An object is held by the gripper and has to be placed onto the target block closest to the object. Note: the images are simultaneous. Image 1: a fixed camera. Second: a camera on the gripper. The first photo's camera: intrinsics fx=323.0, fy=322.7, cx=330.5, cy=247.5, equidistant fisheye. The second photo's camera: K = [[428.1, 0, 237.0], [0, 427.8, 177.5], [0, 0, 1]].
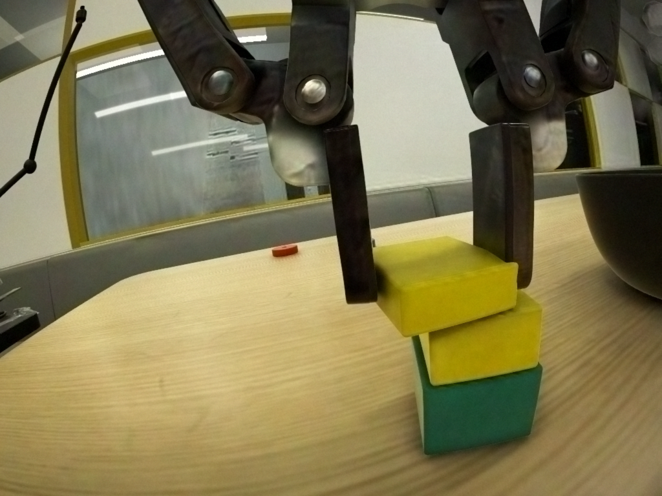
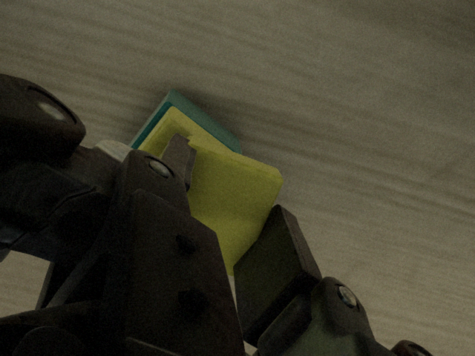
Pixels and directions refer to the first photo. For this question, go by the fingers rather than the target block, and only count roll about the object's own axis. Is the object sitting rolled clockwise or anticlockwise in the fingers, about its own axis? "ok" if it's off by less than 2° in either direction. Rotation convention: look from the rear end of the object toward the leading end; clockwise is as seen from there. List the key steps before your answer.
Across its leading end, its midline runs from (378,309) to (478,286)
Square in the fingers, that would run from (375,303) to (484,291)
So it's rolled about 15° anticlockwise
Answer: anticlockwise
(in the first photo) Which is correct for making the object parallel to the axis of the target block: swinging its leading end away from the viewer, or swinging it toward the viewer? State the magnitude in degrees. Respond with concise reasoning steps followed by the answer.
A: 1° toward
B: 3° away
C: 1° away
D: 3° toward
If it were straight, the object would be seen about 70° from end-on
It's seen about 67° from end-on
Its rear end leans 70 - 67 = 3° toward the viewer, so its leading end points away from the viewer
Answer: D
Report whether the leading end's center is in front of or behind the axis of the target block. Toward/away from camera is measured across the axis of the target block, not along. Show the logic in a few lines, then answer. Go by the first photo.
The first photo: leading end at (431,297), target block at (470,292)
The second photo: leading end at (214,200), target block at (173,188)
Let g be the gap along the axis, d the offset away from the first photo's camera, and s the offset to the right in the first photo
s ≈ -10.1 mm
In the first photo it looks -0.8 mm out along the axis: 0.94 g + 0.34 d + 0.02 s = -0.8
In the second photo it looks 12.3 mm across the axis (right is positive): -0.62 d - 0.78 s = 12.3
Solving: g = 1.9 mm, d = -7.1 mm
Answer: in front
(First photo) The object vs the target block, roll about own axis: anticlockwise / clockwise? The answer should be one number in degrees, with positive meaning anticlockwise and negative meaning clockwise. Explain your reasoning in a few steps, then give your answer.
Across its leading end, its midline runs from (378,309) to (478,286)
Matched to the target block, that would run from (375,302) to (485,292)
So it's rolled about 17° anticlockwise
Answer: 17
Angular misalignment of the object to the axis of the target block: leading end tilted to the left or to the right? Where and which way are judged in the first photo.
left
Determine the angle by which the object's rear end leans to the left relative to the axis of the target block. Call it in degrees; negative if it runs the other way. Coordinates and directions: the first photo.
-3
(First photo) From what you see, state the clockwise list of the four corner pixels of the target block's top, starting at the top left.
(412,281), (498,269), (545,305), (428,325)
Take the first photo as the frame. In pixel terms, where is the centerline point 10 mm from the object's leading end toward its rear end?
(431,258)
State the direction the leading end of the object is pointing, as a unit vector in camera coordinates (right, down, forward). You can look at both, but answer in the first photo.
[0.12, 0.97, 0.23]
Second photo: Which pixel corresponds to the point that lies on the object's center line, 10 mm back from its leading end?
(214,213)
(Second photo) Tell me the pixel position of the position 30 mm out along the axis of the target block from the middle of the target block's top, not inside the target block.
(163,240)
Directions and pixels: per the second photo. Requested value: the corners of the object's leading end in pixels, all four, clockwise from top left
(188,133), (279,168), (237,261), (150,232)
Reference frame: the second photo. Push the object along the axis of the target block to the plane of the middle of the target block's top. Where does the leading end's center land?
(213,198)
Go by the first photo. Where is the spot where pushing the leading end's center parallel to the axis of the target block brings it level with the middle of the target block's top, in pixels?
(432,304)
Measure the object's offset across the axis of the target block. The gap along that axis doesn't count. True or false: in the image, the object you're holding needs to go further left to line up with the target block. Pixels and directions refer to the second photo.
True
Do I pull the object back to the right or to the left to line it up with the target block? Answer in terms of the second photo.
left
